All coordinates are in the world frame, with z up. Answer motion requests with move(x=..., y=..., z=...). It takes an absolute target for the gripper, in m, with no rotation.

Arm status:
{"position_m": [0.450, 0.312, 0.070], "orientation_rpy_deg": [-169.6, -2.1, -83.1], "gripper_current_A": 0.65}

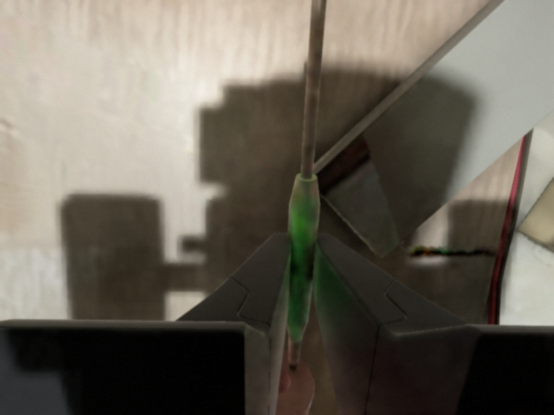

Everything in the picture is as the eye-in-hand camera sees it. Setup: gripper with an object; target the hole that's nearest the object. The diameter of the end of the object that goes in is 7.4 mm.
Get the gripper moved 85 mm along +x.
move(x=0.535, y=0.312, z=0.070)
